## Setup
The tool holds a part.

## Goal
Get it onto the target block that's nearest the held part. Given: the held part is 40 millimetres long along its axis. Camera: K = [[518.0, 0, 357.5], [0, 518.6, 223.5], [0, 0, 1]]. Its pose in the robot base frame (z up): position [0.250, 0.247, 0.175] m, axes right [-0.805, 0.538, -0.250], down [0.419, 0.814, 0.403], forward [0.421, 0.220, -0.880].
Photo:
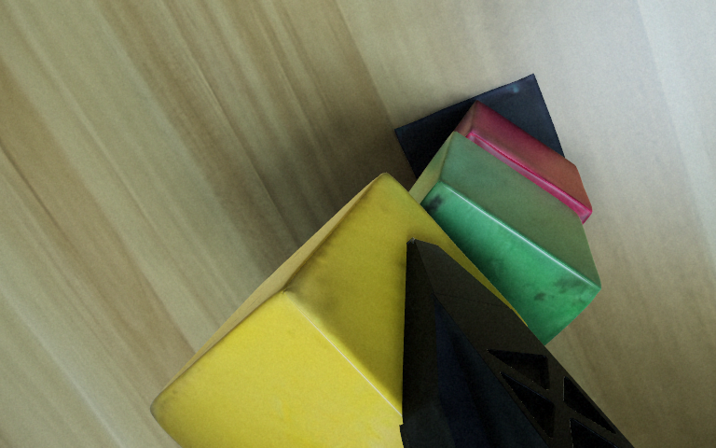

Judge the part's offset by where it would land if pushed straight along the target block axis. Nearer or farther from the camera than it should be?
nearer

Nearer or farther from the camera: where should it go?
farther

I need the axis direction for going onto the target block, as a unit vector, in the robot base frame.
[0.00, 0.00, -1.00]

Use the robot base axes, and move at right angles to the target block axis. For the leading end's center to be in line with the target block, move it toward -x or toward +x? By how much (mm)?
-x, 8.7 mm

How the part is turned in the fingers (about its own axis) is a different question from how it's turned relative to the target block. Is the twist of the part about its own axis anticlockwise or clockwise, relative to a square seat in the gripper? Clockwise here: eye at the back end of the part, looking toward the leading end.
clockwise

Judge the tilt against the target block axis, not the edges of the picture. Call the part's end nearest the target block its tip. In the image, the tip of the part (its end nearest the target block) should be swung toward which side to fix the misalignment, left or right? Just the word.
left

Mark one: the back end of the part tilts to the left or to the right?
left

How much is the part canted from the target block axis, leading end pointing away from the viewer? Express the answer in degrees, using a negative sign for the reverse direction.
-3

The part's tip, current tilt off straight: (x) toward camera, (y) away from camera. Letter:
x

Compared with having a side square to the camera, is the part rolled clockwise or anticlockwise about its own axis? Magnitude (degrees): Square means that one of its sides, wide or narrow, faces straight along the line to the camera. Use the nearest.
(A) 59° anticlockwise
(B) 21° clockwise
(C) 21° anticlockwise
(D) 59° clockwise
B

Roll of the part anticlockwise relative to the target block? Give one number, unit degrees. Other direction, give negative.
-13

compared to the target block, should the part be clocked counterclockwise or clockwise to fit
counterclockwise

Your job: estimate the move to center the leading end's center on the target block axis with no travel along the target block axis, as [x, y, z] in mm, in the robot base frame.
[-8.7, 11.8, 0.0]

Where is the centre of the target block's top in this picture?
(463, 302)

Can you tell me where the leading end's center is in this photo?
(390, 297)

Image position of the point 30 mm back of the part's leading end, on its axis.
(330, 407)

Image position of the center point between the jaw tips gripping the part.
(346, 309)

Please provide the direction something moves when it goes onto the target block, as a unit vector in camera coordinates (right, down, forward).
[0.25, -0.40, 0.88]

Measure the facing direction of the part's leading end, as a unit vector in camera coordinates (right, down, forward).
[0.35, -0.42, 0.84]

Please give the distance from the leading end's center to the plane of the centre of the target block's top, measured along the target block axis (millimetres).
9.8 mm

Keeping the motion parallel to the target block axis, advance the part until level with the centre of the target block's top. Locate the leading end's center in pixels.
(399, 273)
